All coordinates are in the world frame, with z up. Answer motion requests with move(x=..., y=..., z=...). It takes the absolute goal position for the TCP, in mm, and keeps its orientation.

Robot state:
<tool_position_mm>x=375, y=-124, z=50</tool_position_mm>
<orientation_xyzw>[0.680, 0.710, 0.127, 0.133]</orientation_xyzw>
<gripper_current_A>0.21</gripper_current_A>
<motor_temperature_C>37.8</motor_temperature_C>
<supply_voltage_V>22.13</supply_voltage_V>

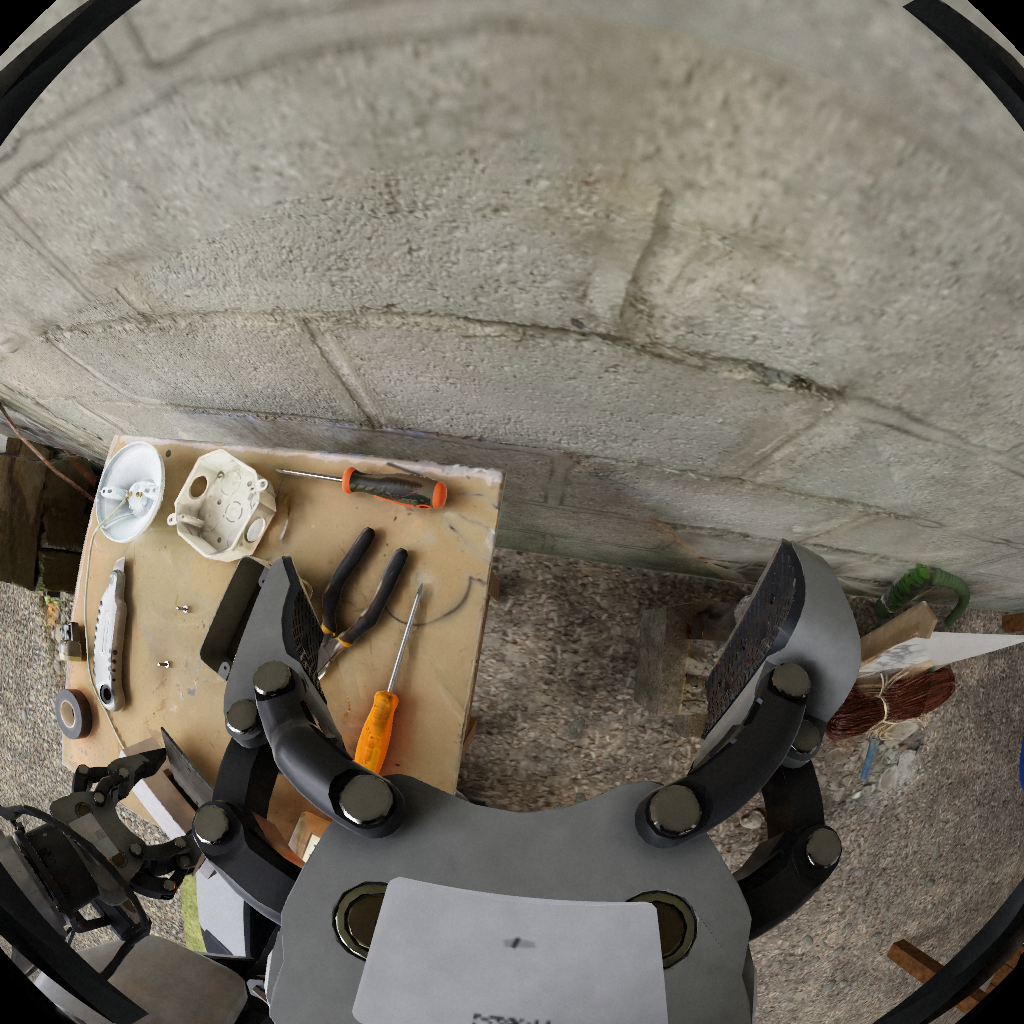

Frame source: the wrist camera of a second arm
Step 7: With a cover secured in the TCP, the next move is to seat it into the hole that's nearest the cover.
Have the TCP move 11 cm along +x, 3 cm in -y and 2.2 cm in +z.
move(x=485, y=-154, z=72)
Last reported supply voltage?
22.13 V
